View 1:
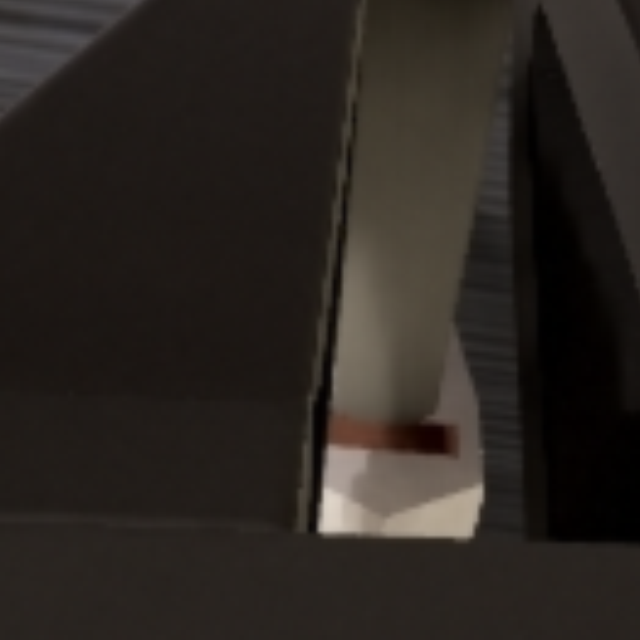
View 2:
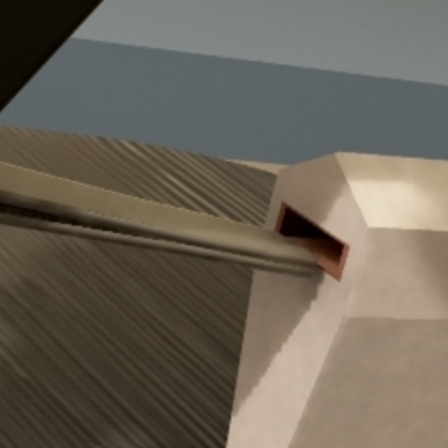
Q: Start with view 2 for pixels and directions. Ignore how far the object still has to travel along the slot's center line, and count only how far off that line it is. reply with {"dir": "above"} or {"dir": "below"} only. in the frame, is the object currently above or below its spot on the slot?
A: {"dir": "below"}

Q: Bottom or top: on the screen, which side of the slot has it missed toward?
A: bottom

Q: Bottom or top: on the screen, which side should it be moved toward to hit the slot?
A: top

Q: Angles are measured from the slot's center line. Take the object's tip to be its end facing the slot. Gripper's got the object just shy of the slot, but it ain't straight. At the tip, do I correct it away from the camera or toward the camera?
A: Toward

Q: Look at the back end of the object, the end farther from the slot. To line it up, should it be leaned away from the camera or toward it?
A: Away

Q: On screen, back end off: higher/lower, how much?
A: Higher, 7°

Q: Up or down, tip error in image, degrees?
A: Down 7°

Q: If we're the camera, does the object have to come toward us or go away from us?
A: toward us

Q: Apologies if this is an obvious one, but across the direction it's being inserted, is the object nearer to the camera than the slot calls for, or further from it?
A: further
